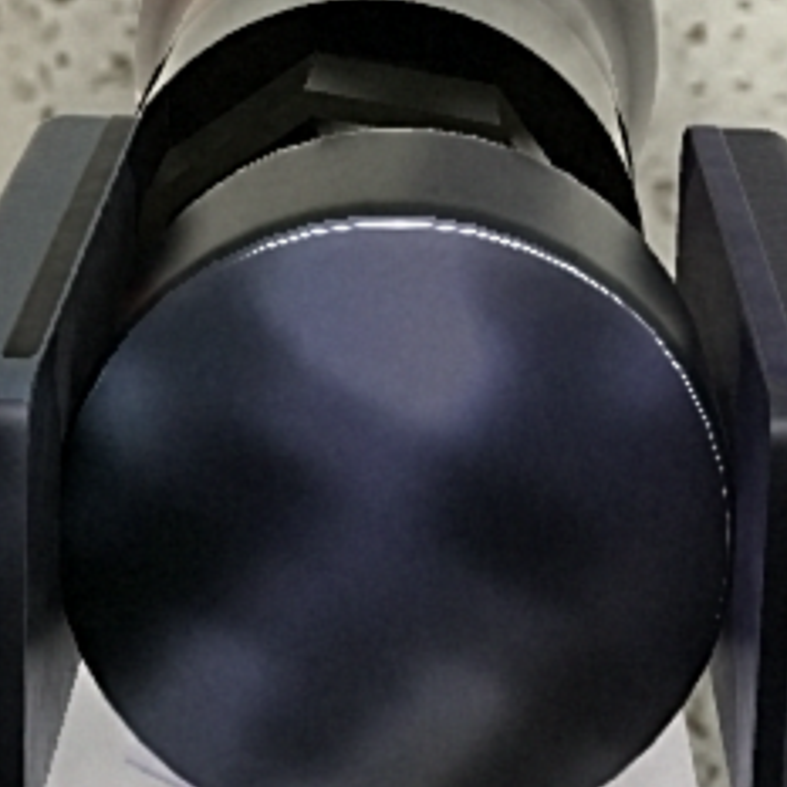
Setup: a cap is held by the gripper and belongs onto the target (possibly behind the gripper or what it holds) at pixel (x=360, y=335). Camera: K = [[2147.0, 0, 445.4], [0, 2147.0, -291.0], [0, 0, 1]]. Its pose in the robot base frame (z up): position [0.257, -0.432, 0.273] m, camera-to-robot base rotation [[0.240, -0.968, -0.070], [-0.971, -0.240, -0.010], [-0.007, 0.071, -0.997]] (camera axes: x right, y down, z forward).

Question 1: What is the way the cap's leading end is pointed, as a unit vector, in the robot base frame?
[0.06, 0.01, -1.00]

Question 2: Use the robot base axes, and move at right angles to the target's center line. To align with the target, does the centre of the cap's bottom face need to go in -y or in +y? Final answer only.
+y

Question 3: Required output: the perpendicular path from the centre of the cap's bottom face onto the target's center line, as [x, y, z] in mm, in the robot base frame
[2.9, 3.1, 0.0]

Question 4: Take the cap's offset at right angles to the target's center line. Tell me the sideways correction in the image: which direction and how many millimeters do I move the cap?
Left, 2.7 mm

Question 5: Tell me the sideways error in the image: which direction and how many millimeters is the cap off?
Right, 2.7 mm

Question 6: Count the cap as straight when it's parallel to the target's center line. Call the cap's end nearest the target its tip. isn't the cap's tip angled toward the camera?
yes

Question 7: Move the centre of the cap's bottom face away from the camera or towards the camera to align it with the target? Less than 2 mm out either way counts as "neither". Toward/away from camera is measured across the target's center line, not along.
towards

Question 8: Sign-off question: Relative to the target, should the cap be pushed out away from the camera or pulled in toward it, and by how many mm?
In toward the camera, 3.3 mm
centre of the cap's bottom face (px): [402, 420]
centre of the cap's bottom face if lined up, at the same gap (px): [357, 354]
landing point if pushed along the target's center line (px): [403, 399]
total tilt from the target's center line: 4°
